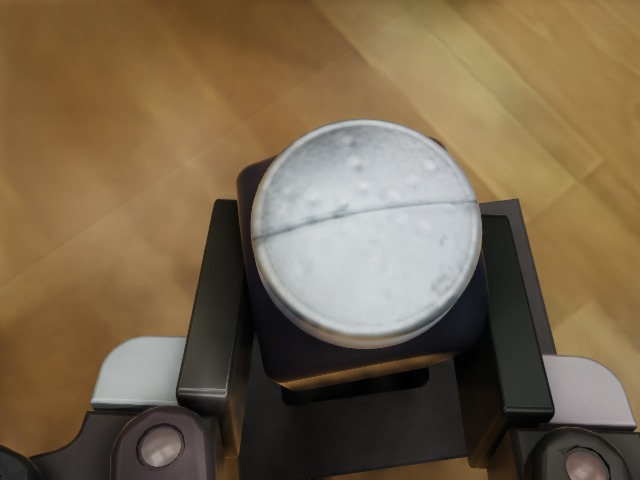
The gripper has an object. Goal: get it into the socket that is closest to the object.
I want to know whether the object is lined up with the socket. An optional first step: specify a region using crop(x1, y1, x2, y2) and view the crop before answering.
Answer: crop(190, 160, 500, 470)
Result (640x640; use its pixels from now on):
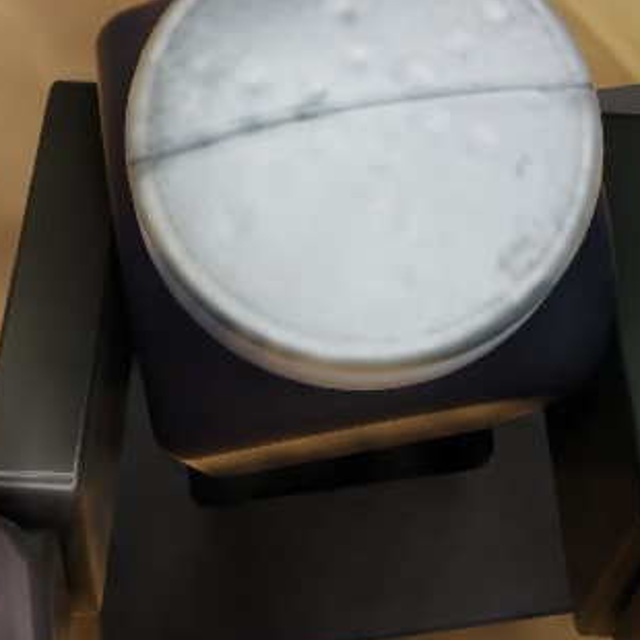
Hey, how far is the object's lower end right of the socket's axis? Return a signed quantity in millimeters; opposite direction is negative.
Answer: +0.5
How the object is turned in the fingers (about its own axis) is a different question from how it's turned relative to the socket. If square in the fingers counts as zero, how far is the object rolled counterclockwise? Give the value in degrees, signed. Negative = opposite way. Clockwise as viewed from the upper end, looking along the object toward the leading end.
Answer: +13
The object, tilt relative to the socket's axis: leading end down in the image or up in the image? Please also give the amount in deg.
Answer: 1° up
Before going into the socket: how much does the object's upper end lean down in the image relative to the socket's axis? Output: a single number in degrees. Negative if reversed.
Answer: +1
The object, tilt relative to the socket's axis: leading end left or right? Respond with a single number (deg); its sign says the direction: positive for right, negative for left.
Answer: -1
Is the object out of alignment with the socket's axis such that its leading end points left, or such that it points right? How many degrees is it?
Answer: 1° left
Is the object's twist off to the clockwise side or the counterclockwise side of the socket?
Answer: counterclockwise
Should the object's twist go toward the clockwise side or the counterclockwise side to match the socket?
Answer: clockwise
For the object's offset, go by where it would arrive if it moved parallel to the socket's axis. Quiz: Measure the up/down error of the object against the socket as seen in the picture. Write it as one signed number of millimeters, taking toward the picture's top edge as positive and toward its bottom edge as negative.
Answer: +1.6 mm
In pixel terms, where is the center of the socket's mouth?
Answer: (316, 331)
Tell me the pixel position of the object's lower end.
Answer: (324, 299)
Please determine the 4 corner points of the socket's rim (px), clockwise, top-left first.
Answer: (145, 204), (443, 165), (498, 466), (179, 510)
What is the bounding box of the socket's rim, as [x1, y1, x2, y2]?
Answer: [145, 165, 498, 510]
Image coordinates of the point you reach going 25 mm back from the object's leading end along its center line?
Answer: (340, 257)
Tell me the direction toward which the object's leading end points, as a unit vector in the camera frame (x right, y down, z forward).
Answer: [-0.02, 0.27, 0.96]
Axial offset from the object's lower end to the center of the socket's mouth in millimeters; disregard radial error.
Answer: Hard to tell from nearly end-on: about 0 to 16 mm. A look from the side would settle it.
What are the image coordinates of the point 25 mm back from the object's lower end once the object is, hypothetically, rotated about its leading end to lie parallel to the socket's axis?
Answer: (335, 252)
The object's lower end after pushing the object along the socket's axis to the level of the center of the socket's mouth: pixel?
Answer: (320, 318)
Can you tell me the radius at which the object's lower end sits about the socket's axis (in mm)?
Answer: 1.7
